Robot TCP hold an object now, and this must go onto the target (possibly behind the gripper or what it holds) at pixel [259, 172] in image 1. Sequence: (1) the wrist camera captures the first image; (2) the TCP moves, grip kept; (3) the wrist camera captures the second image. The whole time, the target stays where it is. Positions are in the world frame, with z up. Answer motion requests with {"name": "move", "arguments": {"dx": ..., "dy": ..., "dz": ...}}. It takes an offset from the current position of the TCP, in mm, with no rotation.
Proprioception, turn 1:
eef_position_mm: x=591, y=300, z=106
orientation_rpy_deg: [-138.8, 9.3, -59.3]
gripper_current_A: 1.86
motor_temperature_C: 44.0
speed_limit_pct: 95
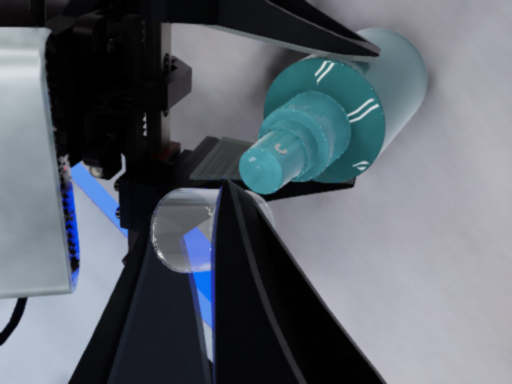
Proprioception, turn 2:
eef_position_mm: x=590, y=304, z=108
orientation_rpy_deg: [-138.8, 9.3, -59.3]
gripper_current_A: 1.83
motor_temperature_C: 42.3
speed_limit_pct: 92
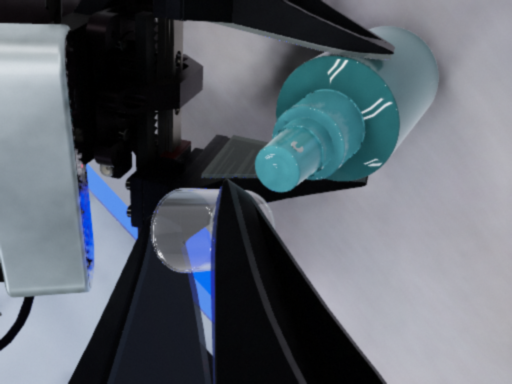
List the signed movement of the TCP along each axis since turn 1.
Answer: x=-1, y=4, z=2
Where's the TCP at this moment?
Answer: x=590, y=304, z=108
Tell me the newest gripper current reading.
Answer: 1.83 A
